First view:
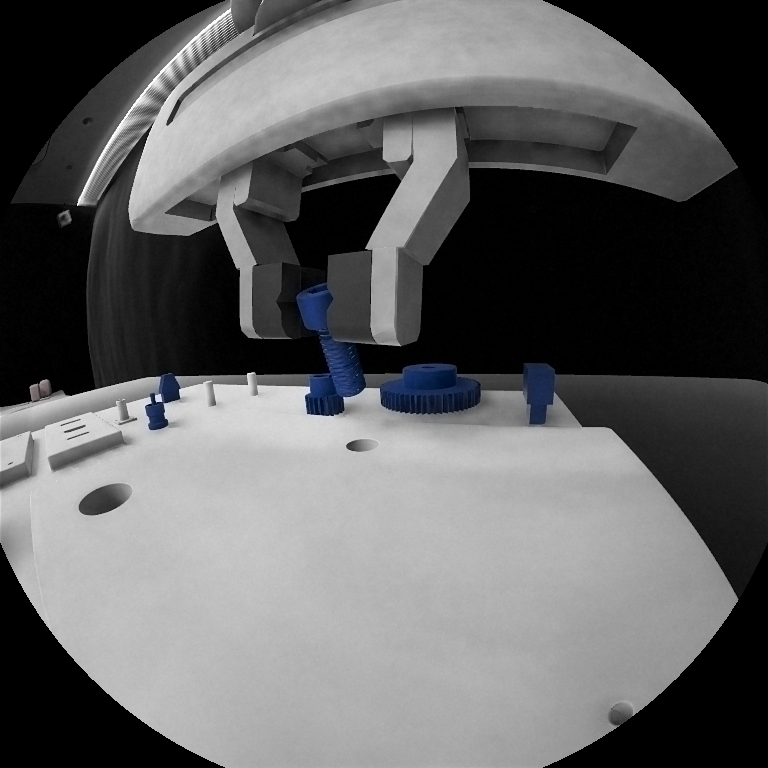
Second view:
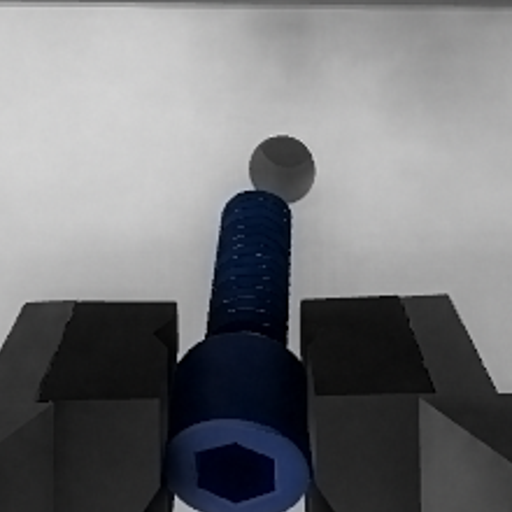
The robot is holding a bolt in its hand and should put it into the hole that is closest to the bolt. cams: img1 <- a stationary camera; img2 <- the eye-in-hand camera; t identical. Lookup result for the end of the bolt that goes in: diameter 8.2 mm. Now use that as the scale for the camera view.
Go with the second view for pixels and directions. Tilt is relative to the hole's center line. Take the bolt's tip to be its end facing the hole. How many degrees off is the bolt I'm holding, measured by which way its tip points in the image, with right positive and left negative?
-5°
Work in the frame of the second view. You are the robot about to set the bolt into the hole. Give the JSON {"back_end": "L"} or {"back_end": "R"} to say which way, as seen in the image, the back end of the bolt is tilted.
{"back_end": "R"}
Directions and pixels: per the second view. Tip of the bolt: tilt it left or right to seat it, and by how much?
Right by 5°
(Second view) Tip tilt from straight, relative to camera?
23° toward the camera.
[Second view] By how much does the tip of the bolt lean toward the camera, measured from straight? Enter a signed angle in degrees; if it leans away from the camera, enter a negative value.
23°
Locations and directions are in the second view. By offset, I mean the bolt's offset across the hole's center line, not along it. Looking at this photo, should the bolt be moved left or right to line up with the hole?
It should be moved right.
